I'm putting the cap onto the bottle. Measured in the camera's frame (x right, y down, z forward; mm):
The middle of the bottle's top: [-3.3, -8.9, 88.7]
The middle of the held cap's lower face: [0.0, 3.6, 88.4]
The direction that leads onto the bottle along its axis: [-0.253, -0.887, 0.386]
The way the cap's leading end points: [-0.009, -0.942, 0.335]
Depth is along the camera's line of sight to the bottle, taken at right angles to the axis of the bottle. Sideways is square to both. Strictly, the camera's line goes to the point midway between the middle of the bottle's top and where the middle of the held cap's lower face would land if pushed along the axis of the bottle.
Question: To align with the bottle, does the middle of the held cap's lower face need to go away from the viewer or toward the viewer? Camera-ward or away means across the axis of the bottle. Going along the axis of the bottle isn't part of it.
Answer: toward
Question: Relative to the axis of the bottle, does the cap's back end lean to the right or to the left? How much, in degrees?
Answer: 14 degrees left
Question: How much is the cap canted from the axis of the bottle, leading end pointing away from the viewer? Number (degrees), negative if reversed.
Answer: -3
